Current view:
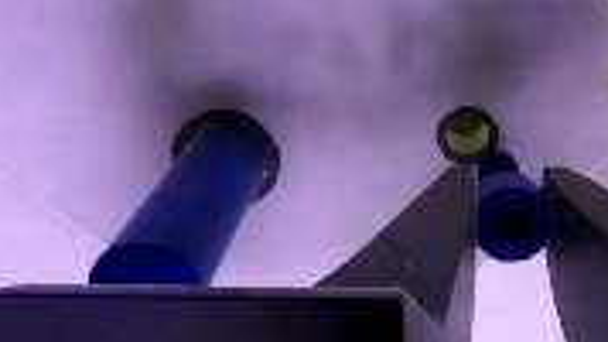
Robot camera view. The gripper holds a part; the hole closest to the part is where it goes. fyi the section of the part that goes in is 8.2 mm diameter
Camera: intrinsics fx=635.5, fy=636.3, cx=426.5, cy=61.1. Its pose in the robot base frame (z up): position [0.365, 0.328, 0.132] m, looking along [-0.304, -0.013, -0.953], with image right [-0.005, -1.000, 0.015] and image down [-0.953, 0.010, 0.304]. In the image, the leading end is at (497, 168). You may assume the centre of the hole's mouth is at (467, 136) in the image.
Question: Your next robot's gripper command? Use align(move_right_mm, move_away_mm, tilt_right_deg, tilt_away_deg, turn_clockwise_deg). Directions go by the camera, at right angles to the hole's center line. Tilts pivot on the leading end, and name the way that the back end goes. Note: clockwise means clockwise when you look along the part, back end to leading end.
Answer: align(-4.4, -7.7, 0, 9, 0)

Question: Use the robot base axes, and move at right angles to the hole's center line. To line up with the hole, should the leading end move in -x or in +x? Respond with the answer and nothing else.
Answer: +x

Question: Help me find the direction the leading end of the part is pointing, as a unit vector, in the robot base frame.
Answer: [-0.15, -0.04, -0.99]

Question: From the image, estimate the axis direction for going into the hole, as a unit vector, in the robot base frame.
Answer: [0.00, 0.00, -1.00]

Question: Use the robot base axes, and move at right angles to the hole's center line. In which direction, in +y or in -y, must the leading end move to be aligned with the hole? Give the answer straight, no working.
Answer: +y
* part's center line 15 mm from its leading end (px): (504, 195)
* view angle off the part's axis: 19°
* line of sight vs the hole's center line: 25°
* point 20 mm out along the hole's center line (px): (476, 184)
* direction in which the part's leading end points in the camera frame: [0.02, -0.15, 0.99]
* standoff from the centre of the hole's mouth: 1 mm
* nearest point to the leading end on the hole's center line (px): (468, 139)
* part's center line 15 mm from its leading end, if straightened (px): (507, 207)
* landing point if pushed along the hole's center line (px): (496, 165)
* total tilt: 9°
